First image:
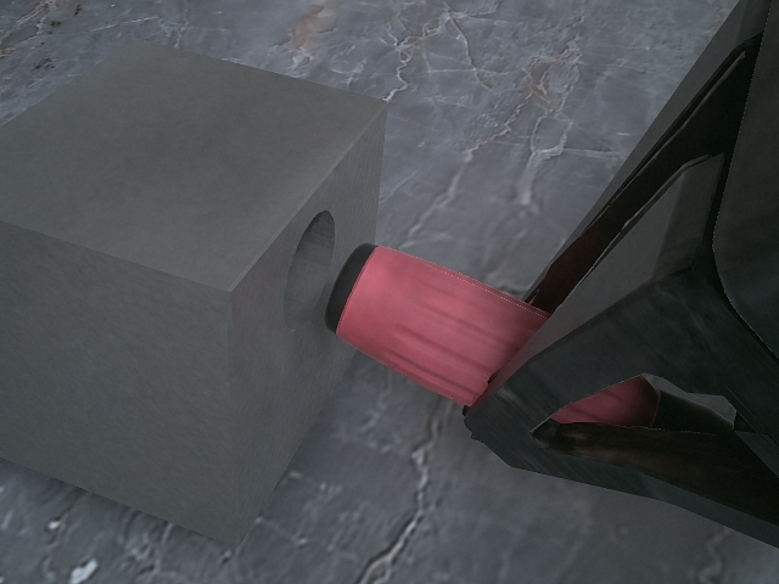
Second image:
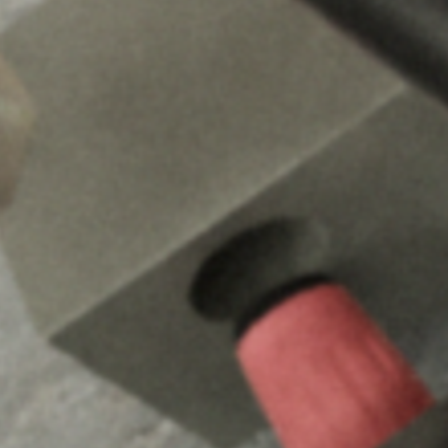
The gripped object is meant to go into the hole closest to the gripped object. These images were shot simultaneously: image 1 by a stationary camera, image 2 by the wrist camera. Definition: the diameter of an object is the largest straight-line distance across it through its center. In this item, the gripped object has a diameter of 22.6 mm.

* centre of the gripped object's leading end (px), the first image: (338, 281)
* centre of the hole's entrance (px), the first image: (310, 270)
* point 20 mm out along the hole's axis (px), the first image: (407, 300)
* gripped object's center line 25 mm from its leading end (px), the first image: (456, 336)
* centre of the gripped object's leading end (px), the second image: (276, 299)
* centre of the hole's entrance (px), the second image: (259, 271)
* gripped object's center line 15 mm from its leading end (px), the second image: (327, 377)
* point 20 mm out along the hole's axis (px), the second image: (317, 368)
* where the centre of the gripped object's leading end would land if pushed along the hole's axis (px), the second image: (260, 272)
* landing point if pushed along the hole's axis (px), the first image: (310, 272)
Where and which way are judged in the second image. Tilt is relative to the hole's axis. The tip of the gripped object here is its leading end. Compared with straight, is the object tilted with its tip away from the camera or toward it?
It's tilted with its tip toward the camera.
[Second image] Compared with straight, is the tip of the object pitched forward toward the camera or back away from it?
The tip is pitched forward toward the camera.
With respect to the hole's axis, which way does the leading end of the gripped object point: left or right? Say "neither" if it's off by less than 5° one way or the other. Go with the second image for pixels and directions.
neither
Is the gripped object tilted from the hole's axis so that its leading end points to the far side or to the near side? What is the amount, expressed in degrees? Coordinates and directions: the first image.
8° to the near side
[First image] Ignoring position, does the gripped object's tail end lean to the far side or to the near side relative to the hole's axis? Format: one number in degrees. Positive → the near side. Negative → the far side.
-8
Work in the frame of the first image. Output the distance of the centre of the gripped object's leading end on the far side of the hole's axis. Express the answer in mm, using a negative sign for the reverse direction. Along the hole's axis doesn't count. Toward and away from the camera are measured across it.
0.2
